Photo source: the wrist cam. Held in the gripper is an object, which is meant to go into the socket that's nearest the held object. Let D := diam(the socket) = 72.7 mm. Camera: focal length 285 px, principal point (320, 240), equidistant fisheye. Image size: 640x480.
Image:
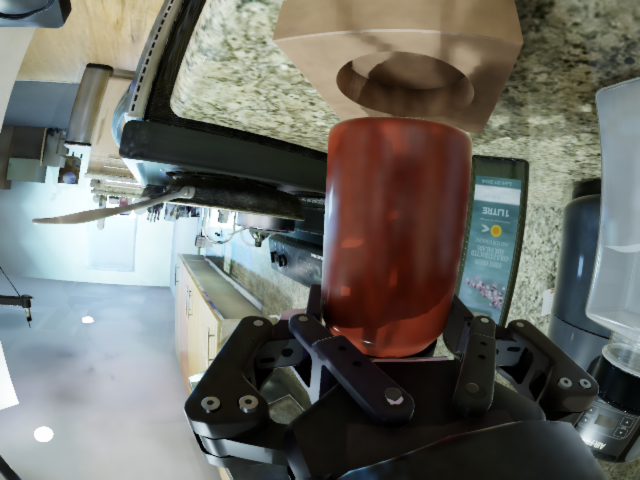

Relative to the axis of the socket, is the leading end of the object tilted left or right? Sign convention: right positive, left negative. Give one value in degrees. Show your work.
Leading end at (400, 129)
50 mm back along its center line: (394, 227)
If it were straight, that would be at (389, 228)
The difference has a component of 5.1 px right
At about 1.99 px/mm, that's 5.1 / 1.99 = 2.6 mm
Its back end leans asin(2.6 / 50) = 3° that way, so its leading end points left
Answer: -3
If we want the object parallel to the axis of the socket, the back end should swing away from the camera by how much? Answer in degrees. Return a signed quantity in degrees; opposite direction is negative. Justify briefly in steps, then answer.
If it were straight, the object would be seen about 70° from end-on
It's seen about 81° from end-on
Its back end leans 81 - 70 = 11° farther from the camera, so its leading end points closer to the camera
Answer: -11
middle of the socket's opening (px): (404, 90)
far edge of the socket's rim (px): (402, 116)
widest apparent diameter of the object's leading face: 137 px
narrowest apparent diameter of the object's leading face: 23 px
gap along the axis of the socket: 23.4 mm
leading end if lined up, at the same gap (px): (401, 130)
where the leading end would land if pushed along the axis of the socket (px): (404, 89)
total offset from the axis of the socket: 1.5 mm
